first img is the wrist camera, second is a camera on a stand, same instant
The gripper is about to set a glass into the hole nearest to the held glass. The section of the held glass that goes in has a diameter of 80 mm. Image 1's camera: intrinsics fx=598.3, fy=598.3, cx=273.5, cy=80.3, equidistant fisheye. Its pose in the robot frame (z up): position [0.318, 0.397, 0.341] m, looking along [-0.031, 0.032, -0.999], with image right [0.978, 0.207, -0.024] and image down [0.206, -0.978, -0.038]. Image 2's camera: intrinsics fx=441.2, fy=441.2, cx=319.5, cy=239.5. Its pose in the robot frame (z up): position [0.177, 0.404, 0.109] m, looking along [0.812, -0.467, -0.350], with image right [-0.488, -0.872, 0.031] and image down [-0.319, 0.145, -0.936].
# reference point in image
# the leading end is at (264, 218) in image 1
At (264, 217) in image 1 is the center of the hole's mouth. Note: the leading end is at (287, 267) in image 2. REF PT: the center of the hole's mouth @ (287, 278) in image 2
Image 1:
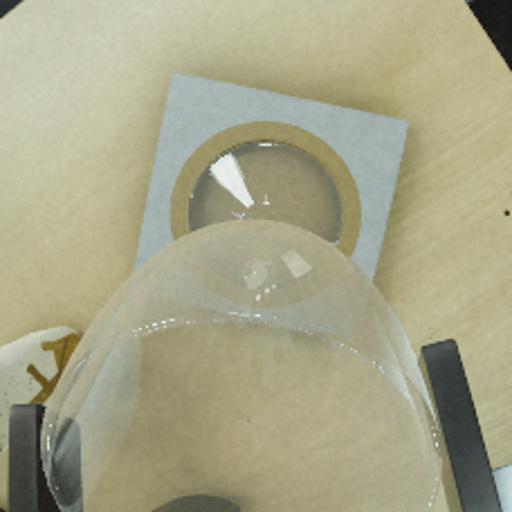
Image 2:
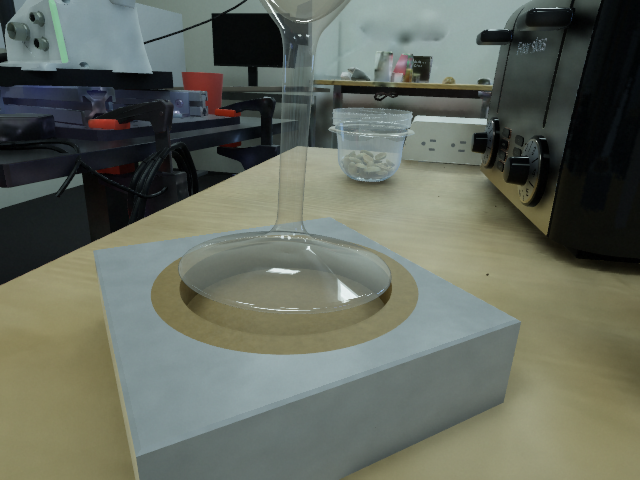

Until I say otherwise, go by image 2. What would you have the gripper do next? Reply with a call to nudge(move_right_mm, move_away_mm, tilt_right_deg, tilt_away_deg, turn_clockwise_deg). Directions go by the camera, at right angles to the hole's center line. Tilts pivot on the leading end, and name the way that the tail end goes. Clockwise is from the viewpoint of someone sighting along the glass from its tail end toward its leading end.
nudge(0.3, 0.0, -3, -3, 0)
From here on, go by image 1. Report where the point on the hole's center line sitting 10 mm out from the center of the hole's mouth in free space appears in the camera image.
(264, 220)
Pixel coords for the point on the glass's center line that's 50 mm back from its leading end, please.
(261, 248)
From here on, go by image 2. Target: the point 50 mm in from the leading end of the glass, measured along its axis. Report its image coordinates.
(294, 134)
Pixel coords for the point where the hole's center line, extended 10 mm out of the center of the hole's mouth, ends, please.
(287, 254)
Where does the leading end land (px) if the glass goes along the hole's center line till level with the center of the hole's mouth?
(286, 278)
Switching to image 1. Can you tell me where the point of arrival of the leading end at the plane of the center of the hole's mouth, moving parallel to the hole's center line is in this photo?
(265, 216)
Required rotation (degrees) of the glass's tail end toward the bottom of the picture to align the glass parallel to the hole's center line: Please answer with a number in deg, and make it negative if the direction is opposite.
-4
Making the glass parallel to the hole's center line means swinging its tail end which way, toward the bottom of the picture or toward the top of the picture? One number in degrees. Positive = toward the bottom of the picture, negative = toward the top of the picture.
-4
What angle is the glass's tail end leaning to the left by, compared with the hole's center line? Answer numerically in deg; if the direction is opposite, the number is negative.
-1
